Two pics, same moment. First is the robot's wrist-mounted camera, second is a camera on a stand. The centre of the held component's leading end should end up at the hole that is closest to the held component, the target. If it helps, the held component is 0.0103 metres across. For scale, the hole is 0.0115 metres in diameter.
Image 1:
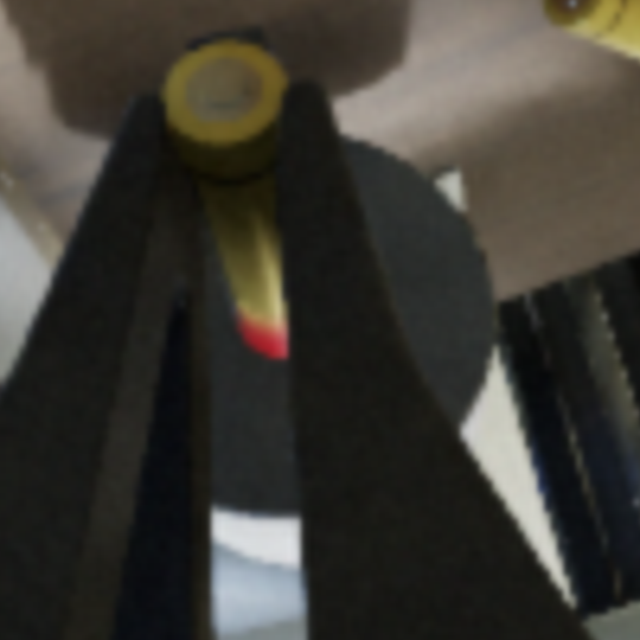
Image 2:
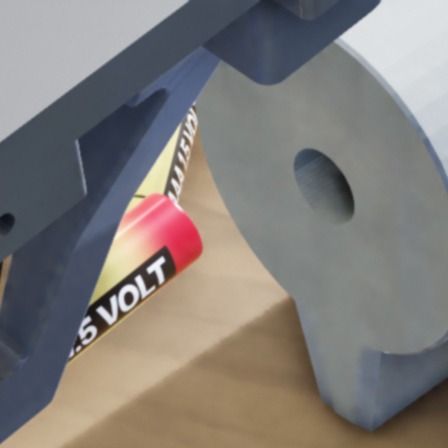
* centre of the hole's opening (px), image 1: (285, 315)
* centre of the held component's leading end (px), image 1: (286, 316)
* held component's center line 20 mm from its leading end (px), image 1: (261, 227)
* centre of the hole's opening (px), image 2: (323, 187)
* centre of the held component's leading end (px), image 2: (176, 224)
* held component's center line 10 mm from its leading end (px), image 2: (119, 269)
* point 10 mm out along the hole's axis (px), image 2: (269, 222)
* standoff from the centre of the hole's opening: 25 mm
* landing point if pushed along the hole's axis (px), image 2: (316, 135)
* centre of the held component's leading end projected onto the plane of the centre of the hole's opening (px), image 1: (303, 375)

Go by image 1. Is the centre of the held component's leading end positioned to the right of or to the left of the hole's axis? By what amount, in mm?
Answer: 0 mm

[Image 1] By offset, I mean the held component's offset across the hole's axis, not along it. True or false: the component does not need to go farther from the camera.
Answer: False

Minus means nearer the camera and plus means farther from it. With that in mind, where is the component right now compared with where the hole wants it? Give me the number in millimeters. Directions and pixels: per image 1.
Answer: -8 mm

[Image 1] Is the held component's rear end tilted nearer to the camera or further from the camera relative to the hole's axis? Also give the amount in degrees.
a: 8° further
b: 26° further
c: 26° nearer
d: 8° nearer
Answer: a

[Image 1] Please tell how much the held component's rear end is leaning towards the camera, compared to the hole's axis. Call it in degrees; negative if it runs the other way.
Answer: -8
